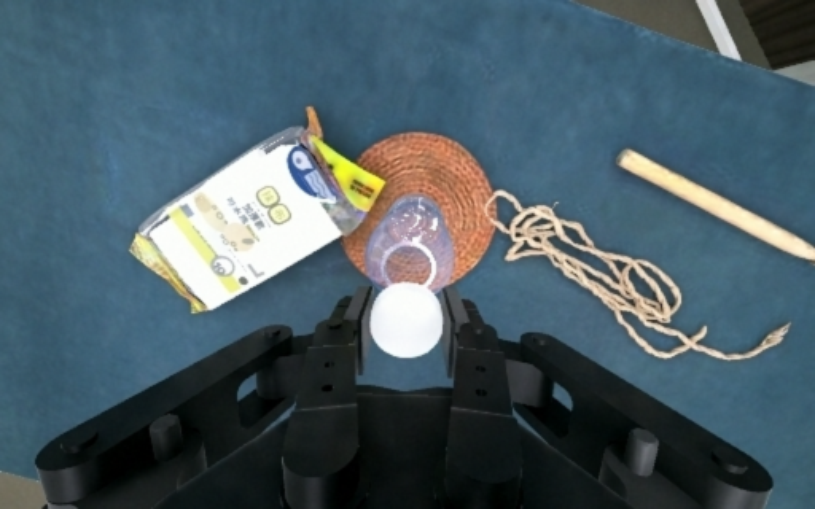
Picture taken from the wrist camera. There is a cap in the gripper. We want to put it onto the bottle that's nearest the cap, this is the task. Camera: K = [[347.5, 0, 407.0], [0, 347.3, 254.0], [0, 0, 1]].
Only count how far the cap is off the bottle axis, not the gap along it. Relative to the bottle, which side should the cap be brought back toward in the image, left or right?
Left
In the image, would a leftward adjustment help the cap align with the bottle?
Yes
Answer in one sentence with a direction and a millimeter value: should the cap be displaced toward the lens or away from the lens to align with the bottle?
It should be displaced 9.8 mm toward the lens.
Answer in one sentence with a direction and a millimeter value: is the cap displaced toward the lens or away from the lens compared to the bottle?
It is displaced 9.8 mm away from the lens.
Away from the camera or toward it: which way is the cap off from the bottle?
away
